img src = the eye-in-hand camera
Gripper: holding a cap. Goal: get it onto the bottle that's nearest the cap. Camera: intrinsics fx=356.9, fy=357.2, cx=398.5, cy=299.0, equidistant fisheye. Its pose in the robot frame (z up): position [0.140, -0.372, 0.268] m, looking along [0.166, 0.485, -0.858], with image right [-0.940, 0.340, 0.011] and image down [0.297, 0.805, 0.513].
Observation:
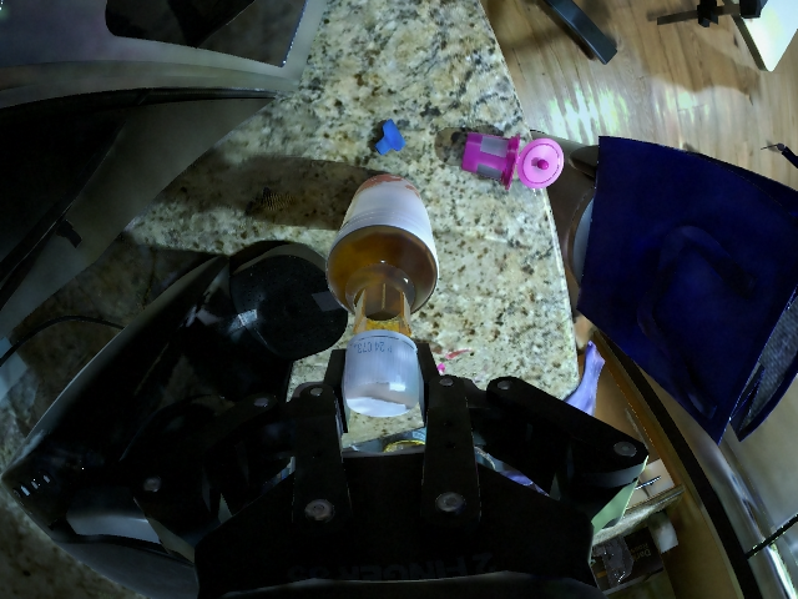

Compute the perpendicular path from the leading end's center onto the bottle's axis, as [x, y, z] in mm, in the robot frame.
[-1.8, -4.4, 0.0]

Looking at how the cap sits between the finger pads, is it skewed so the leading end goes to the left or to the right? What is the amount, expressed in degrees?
4.4° right

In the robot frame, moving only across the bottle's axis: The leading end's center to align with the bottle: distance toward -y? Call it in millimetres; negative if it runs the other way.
4.4

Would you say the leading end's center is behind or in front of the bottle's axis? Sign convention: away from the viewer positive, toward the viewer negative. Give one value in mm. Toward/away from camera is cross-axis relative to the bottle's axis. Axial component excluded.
4.7

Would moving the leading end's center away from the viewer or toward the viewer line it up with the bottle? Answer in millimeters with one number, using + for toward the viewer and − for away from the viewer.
4.7

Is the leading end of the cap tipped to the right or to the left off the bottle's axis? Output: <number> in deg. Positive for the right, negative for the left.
-0.7

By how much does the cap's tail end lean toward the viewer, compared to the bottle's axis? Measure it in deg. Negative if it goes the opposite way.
-15.3

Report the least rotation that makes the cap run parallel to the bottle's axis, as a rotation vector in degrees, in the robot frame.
[14, -5, 0]

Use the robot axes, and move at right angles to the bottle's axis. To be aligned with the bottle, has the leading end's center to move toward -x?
Yes
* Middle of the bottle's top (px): (382, 332)
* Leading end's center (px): (381, 351)
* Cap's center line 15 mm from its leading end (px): (380, 381)
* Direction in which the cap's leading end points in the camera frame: [-0.01, -0.72, 0.69]
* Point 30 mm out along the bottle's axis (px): (380, 380)
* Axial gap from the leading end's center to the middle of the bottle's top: 7.2 mm
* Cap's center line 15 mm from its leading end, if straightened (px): (380, 375)
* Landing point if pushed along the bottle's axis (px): (382, 341)
